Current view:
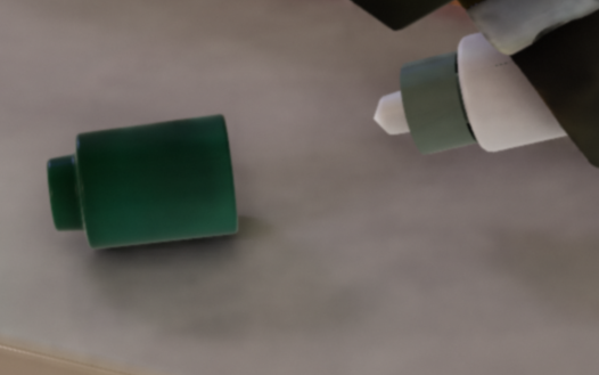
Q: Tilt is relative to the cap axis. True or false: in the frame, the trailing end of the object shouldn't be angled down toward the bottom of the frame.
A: False
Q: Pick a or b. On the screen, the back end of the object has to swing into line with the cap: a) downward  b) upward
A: a
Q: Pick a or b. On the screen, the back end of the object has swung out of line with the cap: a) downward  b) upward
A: b
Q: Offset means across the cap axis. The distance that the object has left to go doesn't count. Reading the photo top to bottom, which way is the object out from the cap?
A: Toward the top
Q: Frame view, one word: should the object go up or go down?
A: down
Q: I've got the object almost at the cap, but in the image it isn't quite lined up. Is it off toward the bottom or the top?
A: top
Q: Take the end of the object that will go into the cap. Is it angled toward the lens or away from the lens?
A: Away from the lens
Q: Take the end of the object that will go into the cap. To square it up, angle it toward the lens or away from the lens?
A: Toward the lens
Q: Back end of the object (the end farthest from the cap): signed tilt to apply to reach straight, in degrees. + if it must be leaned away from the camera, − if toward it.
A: 20°
